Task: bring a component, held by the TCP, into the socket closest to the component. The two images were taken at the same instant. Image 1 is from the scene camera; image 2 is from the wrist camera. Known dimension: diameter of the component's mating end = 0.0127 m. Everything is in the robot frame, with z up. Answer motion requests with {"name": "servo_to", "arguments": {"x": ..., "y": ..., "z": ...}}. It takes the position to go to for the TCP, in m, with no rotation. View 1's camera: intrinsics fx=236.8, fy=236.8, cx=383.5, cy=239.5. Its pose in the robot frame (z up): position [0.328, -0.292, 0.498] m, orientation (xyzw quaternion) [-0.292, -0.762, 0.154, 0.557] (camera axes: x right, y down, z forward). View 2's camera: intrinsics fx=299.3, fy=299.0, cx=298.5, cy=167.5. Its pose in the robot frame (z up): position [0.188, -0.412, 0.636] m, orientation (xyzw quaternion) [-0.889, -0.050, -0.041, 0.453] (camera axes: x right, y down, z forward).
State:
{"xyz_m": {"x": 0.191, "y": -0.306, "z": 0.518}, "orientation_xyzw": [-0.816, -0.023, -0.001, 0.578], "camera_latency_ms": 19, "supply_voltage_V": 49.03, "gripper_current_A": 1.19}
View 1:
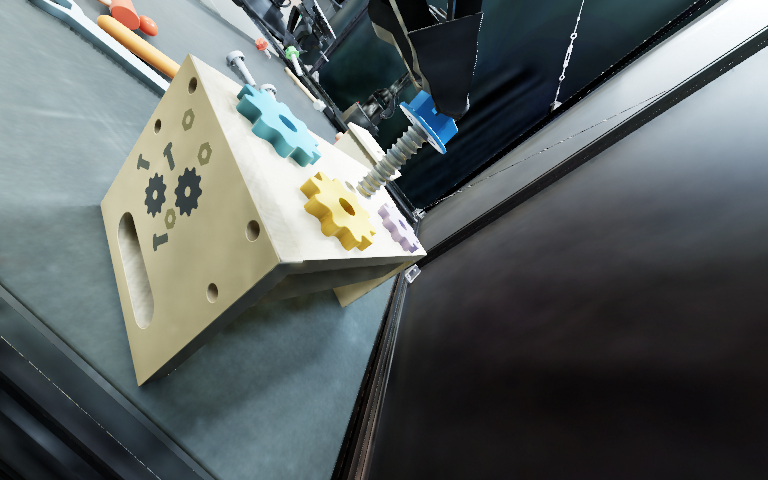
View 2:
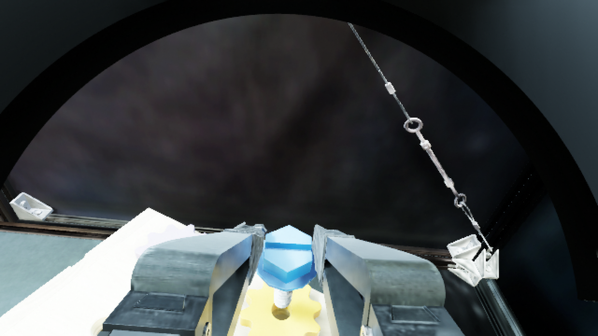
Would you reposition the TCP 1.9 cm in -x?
{"name": "servo_to", "arguments": {"x": 0.172, "y": -0.306, "z": 0.518}}
